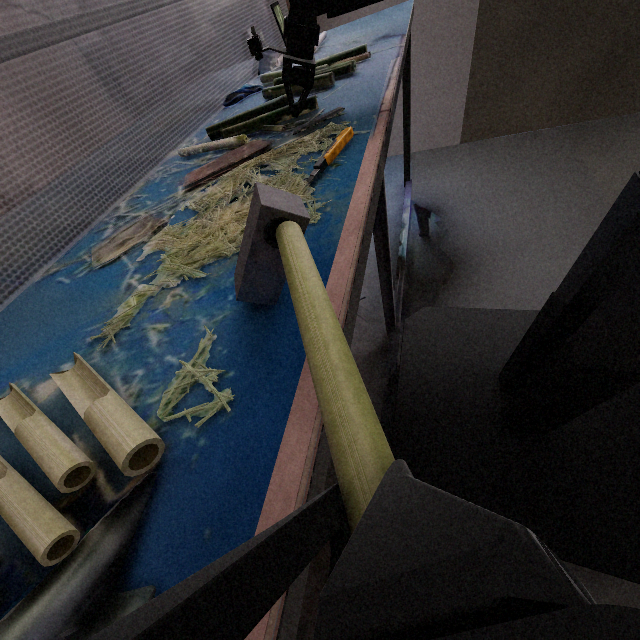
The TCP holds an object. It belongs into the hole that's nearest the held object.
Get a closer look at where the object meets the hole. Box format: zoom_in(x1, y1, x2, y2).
zoom_in(230, 200, 340, 310)
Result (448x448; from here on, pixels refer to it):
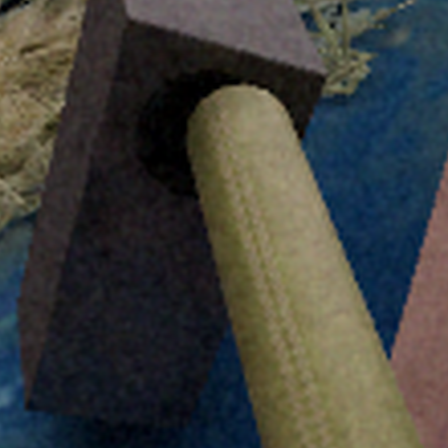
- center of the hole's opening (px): (206, 137)
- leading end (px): (239, 136)
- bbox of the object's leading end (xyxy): [186, 85, 292, 185]
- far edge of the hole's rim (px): (223, 188)
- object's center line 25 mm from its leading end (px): (260, 201)
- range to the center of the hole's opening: 22.8 cm
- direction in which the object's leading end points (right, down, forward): [-0.24, -0.70, 0.68]
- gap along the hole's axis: 3.9 mm
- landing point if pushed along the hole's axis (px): (236, 126)
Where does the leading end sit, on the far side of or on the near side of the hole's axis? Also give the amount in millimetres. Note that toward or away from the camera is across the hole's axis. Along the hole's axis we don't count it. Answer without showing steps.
0.3 mm to the near side
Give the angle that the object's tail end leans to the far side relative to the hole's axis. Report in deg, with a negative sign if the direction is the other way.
-3
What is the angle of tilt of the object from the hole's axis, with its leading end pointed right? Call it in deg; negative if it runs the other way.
0
